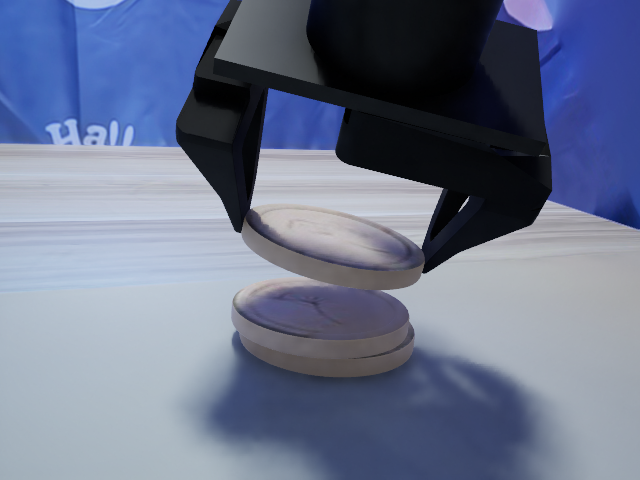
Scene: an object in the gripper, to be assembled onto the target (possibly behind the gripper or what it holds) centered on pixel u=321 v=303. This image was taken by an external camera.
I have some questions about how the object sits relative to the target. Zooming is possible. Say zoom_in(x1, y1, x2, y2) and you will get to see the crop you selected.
zoom_in(110, 90, 500, 480)
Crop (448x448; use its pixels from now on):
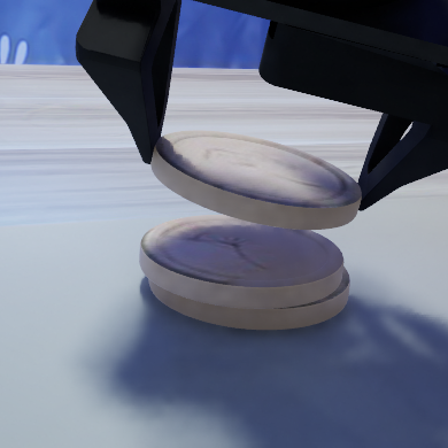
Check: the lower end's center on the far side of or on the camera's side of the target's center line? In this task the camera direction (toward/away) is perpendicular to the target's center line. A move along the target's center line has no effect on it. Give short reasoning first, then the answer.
Lower end at (254, 186), target at (242, 245)
Gap along the axis ≈ 25.4 mm
Pushed straight on, it lands at (248, 250)
Its miss has a component of 4.0 px towards the camera
Scale that way ≈ 0.9 px/mm
Offset = 4.0 / 0.9 = 4.4 mm
Answer: Camera's side
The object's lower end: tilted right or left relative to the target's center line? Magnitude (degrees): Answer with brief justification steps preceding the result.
Lower end at (254, 186)
10 mm back along its center line: (260, 161)
If it were straight, that would be at (256, 160)
The difference has a component of 4.0 px right
At about 2.69 px/mm, that's 4.0 / 2.69 = 1.5 mm
Its rear end leans asin(1.5 / 10) = 9° that way, so its lower end points left
Answer: 9° left
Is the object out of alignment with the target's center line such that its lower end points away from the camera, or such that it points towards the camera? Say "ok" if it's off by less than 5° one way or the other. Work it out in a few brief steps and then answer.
If it were straight, the object would be seen about 74° from end-on
It's seen about 72° from end-on
Its rear end leans 74 - 72 = 2° towards the camera, so its lower end points away from the camera
Answer: ok
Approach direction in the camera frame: [-0.08, 0.96, 0.26]
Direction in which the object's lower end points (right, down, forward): [-0.23, 0.93, 0.29]
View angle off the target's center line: 70°
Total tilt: 9°
